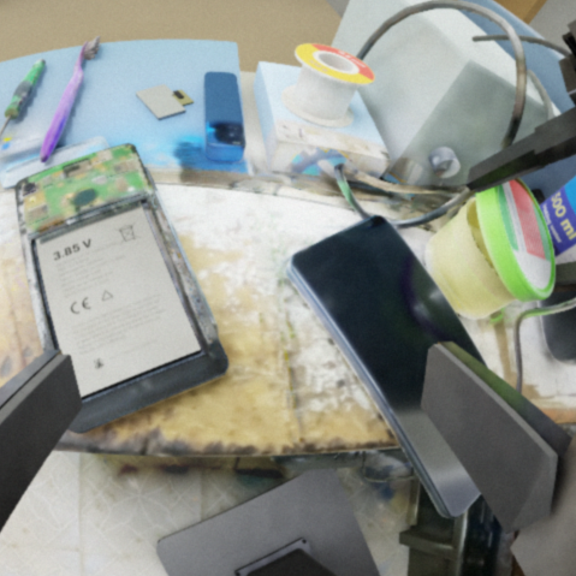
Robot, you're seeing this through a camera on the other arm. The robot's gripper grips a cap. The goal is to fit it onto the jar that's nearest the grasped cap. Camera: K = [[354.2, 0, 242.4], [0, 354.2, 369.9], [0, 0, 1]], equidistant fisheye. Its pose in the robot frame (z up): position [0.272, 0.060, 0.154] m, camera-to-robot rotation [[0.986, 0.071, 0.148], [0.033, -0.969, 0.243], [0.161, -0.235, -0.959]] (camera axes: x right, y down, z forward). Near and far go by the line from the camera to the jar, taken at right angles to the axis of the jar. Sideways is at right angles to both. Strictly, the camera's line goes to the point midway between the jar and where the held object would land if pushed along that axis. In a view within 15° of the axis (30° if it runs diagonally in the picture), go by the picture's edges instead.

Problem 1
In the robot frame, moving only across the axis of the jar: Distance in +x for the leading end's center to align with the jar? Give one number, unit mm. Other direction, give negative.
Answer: +10
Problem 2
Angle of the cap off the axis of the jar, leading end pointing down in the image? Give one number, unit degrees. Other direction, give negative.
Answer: -16
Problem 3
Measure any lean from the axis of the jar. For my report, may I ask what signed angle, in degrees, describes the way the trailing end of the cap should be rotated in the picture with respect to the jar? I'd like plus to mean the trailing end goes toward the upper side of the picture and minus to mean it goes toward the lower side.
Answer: +16°
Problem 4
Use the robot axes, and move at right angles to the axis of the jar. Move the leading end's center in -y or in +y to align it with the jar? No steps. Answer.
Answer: +y
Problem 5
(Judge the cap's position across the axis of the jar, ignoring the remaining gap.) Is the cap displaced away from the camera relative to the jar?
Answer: No
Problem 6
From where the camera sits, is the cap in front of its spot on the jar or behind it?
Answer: in front
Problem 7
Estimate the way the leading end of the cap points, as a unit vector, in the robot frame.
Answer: [-0.18, 0.21, -0.96]
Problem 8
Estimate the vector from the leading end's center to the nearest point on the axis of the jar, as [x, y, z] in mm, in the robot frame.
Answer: [10.2, 6.3, 0.0]
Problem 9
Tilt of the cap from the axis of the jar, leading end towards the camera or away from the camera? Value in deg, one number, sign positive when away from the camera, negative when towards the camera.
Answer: -2
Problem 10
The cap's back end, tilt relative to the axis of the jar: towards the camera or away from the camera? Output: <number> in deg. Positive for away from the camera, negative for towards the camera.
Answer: +2
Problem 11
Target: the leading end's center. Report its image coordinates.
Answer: (512, 237)
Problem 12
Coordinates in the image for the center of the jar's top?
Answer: (506, 242)
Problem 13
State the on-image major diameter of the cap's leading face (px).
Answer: 133
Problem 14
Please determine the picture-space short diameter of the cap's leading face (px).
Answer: 49
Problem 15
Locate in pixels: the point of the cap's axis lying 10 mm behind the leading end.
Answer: (527, 232)
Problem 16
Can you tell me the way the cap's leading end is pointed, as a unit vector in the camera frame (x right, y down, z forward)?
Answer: [-0.32, 0.01, 0.95]
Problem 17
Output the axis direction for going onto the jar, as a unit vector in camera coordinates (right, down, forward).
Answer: [-0.16, 0.23, 0.96]
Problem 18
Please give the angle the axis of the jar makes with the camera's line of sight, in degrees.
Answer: 62
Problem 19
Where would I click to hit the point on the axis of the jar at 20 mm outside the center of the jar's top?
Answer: (529, 225)
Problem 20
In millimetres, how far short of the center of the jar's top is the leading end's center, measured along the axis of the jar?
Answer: 12 mm
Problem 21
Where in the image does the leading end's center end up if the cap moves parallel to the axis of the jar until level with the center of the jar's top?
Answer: (498, 247)
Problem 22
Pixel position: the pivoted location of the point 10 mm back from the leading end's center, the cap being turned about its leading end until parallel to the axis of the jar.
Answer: (524, 228)
